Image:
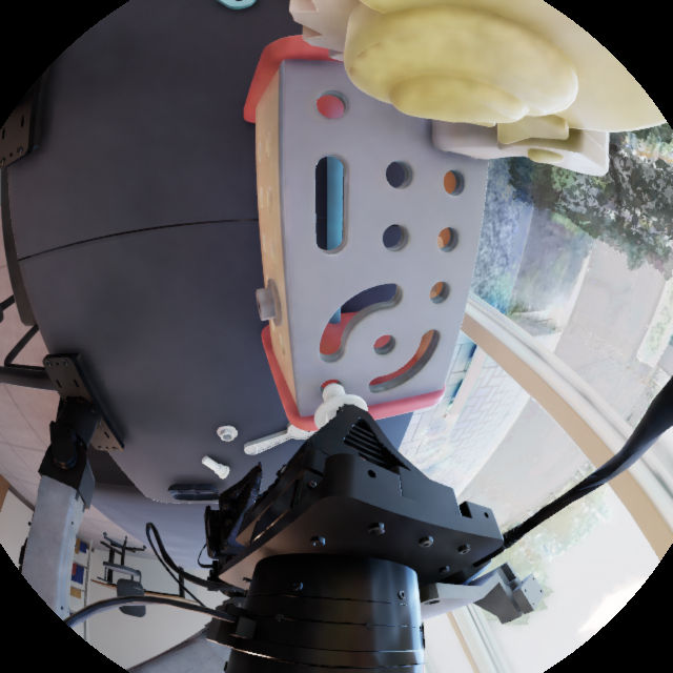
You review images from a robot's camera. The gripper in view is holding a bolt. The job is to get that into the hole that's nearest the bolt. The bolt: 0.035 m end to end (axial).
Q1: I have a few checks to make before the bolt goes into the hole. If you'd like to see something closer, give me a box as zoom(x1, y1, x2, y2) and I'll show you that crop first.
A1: zoom(260, 330, 370, 440)
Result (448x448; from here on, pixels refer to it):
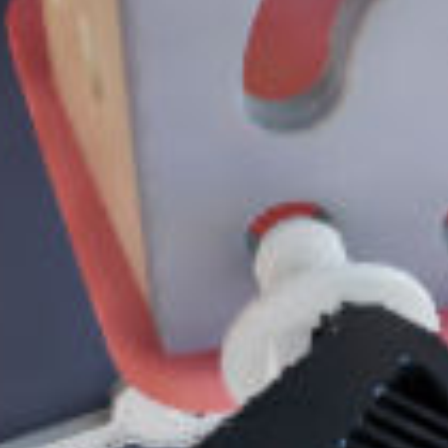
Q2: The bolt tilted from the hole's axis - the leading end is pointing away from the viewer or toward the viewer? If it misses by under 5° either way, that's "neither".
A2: neither
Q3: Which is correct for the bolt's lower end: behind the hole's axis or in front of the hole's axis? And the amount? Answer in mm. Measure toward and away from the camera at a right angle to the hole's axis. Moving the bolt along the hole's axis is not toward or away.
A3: 1.8 mm behind
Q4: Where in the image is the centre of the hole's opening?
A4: [289, 237]
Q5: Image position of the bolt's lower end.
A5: [294, 246]
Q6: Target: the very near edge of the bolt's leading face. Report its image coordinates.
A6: [284, 218]
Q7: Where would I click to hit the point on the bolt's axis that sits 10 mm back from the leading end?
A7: [308, 286]
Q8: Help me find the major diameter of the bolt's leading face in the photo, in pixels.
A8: 80
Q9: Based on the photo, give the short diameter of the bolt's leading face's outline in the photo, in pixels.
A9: 57
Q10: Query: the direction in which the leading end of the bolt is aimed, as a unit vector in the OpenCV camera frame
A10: [-0.24, -0.51, 0.83]
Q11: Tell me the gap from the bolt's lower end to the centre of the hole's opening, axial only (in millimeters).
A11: 0.6
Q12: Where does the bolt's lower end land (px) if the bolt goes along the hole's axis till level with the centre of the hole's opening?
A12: [293, 244]
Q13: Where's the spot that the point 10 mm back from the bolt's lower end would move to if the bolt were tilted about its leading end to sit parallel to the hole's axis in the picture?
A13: [308, 287]
